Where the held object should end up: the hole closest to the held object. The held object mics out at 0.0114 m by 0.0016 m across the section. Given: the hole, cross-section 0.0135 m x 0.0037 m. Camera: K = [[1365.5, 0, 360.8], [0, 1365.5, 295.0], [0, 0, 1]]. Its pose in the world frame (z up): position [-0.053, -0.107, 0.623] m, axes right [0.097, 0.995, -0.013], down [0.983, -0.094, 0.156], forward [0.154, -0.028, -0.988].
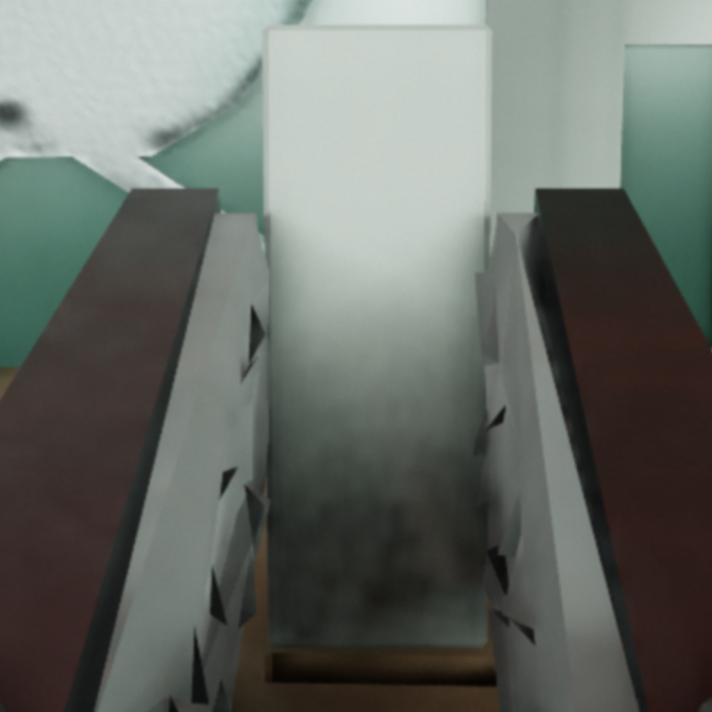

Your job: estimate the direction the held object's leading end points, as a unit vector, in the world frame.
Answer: [0.99, -0.09, 0.05]

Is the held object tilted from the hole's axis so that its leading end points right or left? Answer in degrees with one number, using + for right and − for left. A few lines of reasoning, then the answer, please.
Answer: Leading end at (377, 643)
30 mm back along its center line: (377, 66)
If it were straight, that would be at (384, 65)
The difference has a component of 7.7 px left
At about 20.14 px/mm, that's 7.7 / 20.14 = 0.4 mm
Its rear end leans asin(0.4 / 30) = 1° that way, so its leading end points right
=> 1

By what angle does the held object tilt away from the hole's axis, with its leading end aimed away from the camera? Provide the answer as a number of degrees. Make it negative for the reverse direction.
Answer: -3

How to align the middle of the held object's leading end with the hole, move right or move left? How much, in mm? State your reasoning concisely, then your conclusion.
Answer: Leading end at (377, 643), hole at (390, 669)
Gap along the axis ≈ 1.3 mm
Pushed straight in, it lands at (377, 667)
Its miss has a component of 13.5 px left
Scale that way ≈ 19.0 px/mm
Offset = 13.5 / 19.0 = 0.7 mm
=> Right, 0.7 mm

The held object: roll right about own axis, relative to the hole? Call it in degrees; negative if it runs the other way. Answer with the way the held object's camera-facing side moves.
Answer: 1

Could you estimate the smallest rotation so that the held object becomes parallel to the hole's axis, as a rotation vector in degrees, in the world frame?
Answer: [0, 3, -1]

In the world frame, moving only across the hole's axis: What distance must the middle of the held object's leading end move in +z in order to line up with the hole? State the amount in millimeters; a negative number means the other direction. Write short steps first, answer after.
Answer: Move right ≈ 0.7 mm, along [0.11, 0.99, 0.01]
Move away from the camera ≈ -0.2 mm, along [0.00, 0.01, -1.00]
z: 0.7 × 0.01 + -0.2 × -1.0 = 0.2 mm
=> 0.2
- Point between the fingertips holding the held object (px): (376, 336)
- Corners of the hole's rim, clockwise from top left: (265, 652), (516, 656), (522, 687), (259, 682)
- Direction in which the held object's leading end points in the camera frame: [0.00, 0.99, 0.11]
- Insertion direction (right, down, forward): [-0.01, 0.99, 0.16]
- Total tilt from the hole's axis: 3 deg
